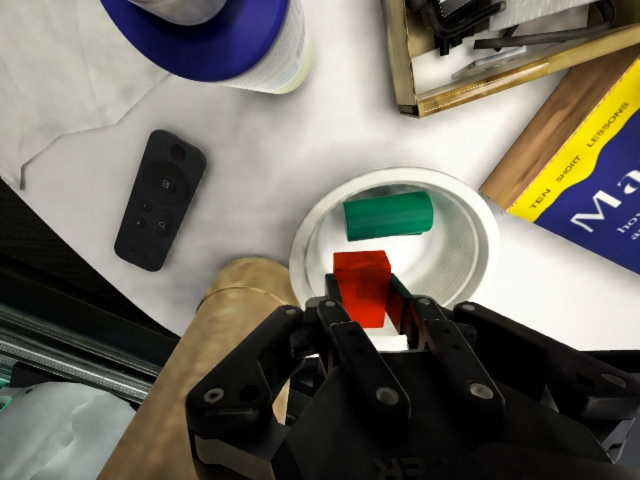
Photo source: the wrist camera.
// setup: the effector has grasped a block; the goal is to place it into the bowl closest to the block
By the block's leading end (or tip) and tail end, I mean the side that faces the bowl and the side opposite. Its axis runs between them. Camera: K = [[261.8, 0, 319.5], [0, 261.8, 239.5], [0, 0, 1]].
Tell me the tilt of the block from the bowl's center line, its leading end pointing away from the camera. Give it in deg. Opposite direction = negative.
+0.4

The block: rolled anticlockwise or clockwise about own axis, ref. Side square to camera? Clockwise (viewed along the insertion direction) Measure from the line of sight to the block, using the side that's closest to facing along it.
clockwise

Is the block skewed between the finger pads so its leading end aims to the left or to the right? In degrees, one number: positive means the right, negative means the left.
+3.1

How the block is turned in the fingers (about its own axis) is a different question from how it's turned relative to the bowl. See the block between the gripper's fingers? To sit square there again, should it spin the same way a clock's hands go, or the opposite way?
It should spin the same way as a clock's hands, by 1.6°.

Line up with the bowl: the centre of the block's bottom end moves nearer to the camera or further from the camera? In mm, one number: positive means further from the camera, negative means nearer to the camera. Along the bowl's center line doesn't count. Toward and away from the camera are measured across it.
+14
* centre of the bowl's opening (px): (391, 272)
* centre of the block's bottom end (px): (356, 281)
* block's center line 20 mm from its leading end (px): (360, 300)
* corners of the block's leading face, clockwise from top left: (333, 250), (384, 249), (377, 308), (332, 309)
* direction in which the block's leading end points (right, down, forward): [0.00, -0.46, 0.89]
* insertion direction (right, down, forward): [0.01, -0.47, 0.88]
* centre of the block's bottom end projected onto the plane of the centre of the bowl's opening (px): (354, 266)
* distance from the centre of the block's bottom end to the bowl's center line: 29 mm
